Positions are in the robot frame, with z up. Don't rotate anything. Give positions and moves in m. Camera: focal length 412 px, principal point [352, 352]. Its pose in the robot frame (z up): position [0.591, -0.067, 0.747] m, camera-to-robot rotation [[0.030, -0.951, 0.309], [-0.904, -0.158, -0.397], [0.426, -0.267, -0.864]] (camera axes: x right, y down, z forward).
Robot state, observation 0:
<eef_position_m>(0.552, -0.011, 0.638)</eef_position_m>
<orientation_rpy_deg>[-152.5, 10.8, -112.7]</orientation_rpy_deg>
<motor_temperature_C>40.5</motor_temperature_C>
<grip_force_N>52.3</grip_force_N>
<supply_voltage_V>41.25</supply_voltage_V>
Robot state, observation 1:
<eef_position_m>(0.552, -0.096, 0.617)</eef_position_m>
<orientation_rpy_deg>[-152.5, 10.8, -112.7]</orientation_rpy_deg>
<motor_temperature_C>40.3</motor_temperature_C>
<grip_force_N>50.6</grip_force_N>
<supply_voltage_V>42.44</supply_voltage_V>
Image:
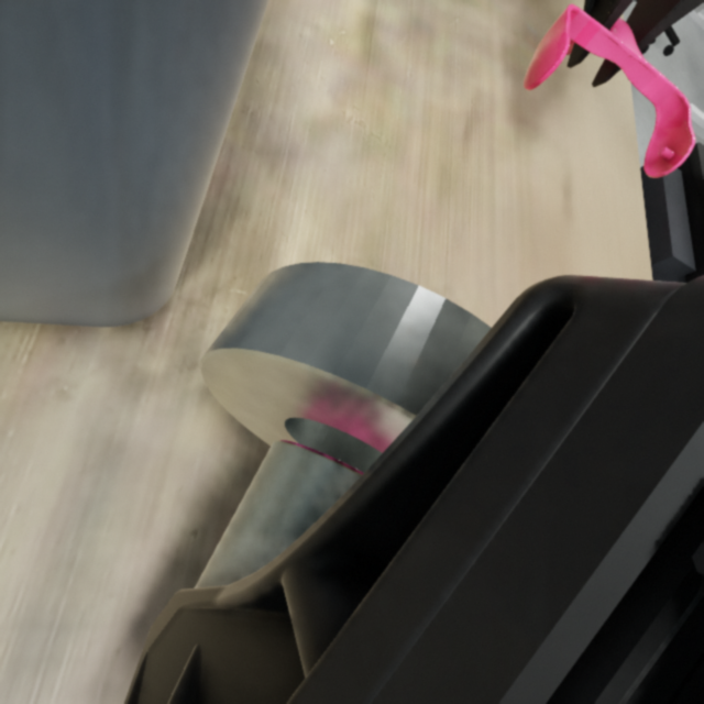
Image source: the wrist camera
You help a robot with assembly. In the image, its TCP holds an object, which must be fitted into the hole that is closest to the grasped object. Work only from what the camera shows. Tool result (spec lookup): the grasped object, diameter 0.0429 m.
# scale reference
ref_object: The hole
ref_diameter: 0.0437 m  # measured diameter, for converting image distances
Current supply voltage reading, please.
42.44 V
